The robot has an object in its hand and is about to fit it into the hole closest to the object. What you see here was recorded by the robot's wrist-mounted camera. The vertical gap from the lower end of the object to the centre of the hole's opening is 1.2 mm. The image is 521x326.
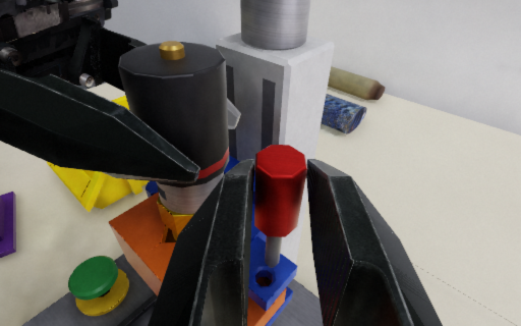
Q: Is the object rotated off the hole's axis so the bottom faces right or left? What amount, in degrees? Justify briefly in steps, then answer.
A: Bottom at (271, 265)
50 mm back along its center line: (278, 188)
If it were straight, that would be at (277, 182)
The difference has a component of 0.9 px right
At about 3.07 px/mm, that's 0.9 / 3.07 = 0.3 mm
Its top leans asin(0.3 / 50) = 0° that way
Answer: 0°

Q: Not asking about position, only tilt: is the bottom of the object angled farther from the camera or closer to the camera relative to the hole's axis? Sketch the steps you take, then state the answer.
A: If it were straight, the object would be seen about 31° from end-on
It's seen about 28° from end-on
Its top leans 31 - 28 = 3° closer to the camera, so its bottom points farther from the camera
Answer: farther

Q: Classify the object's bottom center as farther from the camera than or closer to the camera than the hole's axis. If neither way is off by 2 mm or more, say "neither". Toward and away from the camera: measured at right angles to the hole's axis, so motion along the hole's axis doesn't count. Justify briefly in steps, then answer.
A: Bottom at (271, 265), hole at (264, 276)
Gap along the axis ≈ 1.2 mm
Pushed straight in, it lands at (271, 266)
Its miss has a component of 10.4 px farther from the camera
Scale that way ≈ 2.12 px/mm
Offset = 10.4 / 2.12 = 4.9 mm
Answer: farther

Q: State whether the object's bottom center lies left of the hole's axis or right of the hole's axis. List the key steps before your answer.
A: Bottom at (271, 265), hole at (264, 276)
Gap along the axis ≈ 1.2 mm
Pushed straight in, it lands at (271, 266)
Its miss has a component of 6.3 px right
Scale that way ≈ 2.29 px/mm
Offset = 6.3 / 2.29 = 2.8 mm
Answer: right
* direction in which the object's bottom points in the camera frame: [-0.02, 0.74, 0.68]
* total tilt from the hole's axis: 3°
